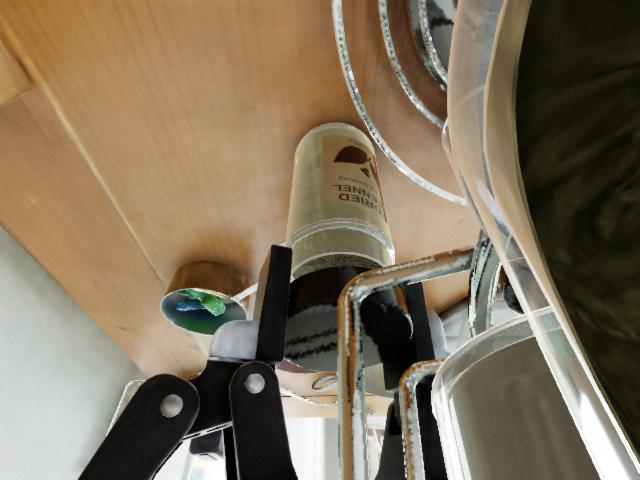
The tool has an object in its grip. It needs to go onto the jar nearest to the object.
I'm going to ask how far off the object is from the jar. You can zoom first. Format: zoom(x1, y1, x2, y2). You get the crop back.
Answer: zoom(250, 210, 460, 420)
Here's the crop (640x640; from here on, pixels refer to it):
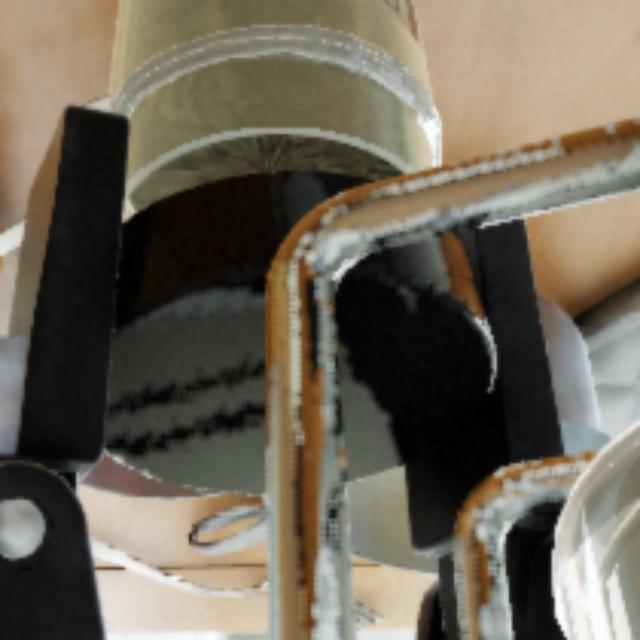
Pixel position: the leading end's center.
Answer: x=274, y=301
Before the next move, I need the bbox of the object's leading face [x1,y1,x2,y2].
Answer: [75, 168, 471, 404]
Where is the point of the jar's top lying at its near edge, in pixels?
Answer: x=269, y=125
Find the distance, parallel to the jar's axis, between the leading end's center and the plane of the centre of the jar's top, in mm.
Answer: 8.3 mm
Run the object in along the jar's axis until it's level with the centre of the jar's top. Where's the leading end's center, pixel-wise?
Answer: x=271, y=242
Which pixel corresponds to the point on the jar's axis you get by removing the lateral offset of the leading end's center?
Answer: x=276, y=300
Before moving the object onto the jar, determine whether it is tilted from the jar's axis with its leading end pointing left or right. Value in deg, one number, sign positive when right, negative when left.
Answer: -4
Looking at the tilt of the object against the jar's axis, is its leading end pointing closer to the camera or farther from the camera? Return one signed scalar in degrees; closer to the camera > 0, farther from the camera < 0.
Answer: -1
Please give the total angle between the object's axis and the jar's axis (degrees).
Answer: 4°
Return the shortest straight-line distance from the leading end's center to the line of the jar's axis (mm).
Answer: 0.4 mm
